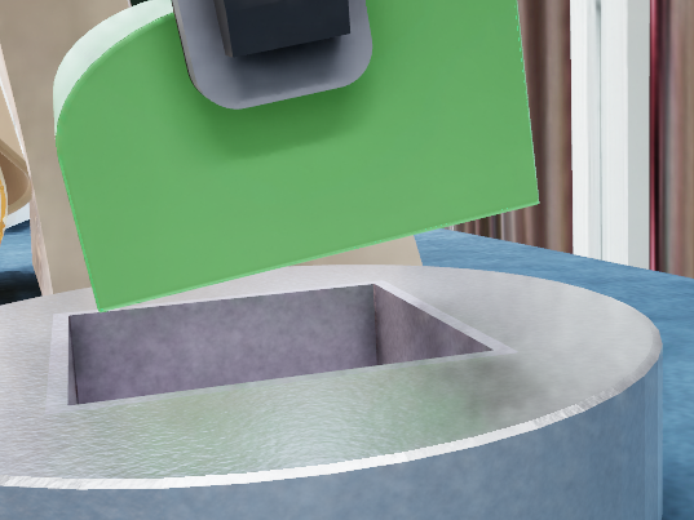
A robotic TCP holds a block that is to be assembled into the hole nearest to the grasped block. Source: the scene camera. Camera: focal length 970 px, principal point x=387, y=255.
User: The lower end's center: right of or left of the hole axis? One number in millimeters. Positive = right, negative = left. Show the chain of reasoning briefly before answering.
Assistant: Lower end at x=282, y=209, hole at x=256, y=330
Gap along the axis ≈ 22.4 mm
Pushed straight in, it lands at x=290, y=342
Its miss has a component of 33.7 px right
Scale that way ≈ 5.83 px/mm
Offset = 33.7 / 5.83 = 5.8 mm
So: 5.8
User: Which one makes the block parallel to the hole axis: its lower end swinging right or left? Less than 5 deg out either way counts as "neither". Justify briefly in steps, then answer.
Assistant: Lower end at x=282, y=209
10 mm back along its center line: x=271, y=150
If it were straight, that would be at x=278, y=148
The difference has a component of 7.9 px left
At about 6.21 px/mm, that's 7.9 / 6.21 = 1.3 mm
Its back end leans asin(1.3 / 10) = 7° that way, so its lower end points right
So: left
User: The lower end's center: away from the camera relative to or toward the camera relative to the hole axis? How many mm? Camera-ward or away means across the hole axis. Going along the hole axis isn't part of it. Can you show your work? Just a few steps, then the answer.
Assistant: Lower end at x=282, y=209, hole at x=256, y=330
Gap along the axis ≈ 22.4 mm
Pushed straight in, it lands at x=290, y=342
Its miss has a component of 13.8 px toward the camera
Scale that way ≈ 1.35 px/mm
Offset = 13.8 / 1.35 = 10.2 mm
So: 10.2 mm toward
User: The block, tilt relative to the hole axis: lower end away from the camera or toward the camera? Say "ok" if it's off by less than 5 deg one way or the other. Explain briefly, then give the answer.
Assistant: If it were straight, the block would be seen about 84° from end-on
It's seen about 76° from end-on
Its back end leans 84 - 76 = 8° toward the camera, so its lower end points away from the camera
So: away
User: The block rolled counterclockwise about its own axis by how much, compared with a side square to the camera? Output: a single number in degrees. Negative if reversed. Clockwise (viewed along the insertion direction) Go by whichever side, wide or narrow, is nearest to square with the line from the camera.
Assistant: 10
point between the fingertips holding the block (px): x=235, y=63
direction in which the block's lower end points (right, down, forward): [0.15, 0.94, 0.30]
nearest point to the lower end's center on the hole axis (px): x=247, y=205
